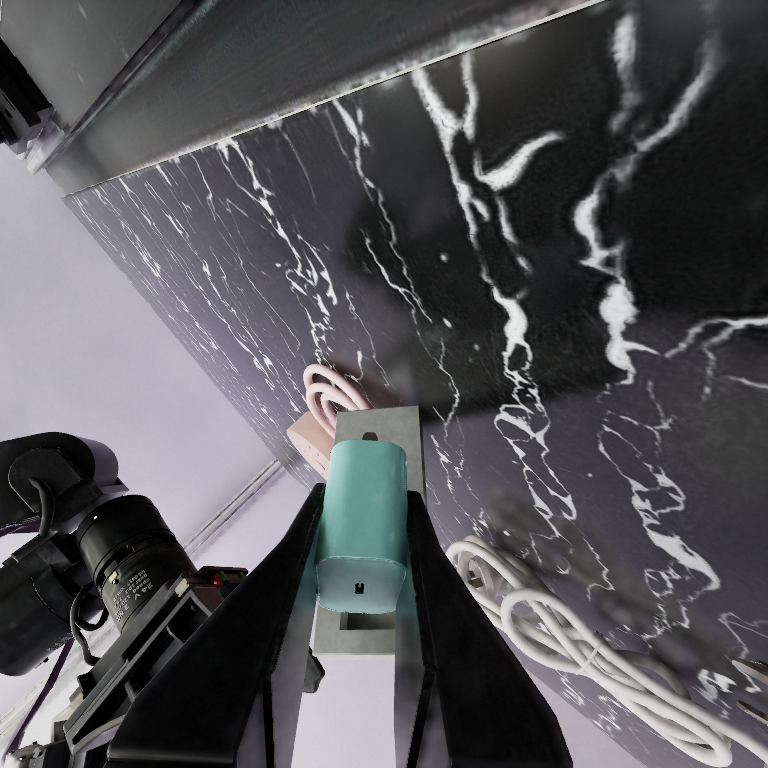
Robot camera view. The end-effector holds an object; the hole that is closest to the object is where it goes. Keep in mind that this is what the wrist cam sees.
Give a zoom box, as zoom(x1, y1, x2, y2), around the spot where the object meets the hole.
zoom(280, 440, 500, 660)
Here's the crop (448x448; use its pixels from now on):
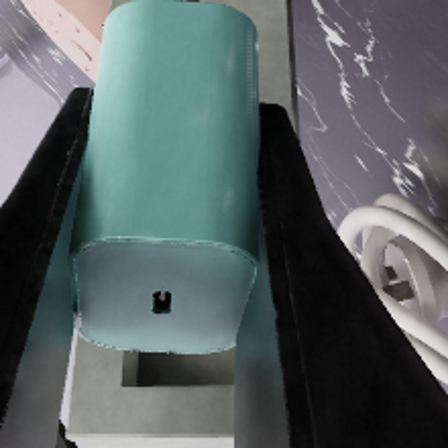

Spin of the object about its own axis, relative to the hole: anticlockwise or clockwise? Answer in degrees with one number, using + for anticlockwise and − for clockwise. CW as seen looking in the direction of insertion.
-1

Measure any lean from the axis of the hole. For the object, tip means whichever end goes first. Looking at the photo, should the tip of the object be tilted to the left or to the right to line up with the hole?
To the right.

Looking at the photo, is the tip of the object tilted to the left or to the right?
To the left.

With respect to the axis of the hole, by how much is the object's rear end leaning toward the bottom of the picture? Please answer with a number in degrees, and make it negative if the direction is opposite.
-8

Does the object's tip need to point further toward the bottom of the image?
No
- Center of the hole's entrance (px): (192,271)
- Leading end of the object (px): (166,231)
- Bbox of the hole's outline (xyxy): [120, 170, 260, 387]
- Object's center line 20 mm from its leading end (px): (170,178)
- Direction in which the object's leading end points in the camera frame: [-0.08, 0.74, 0.67]
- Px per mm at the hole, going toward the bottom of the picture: 5.0
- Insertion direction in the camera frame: [0.15, 0.63, 0.76]
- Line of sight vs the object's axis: 25 degrees
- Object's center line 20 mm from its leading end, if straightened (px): (143,195)
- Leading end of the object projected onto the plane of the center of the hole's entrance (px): (192,271)
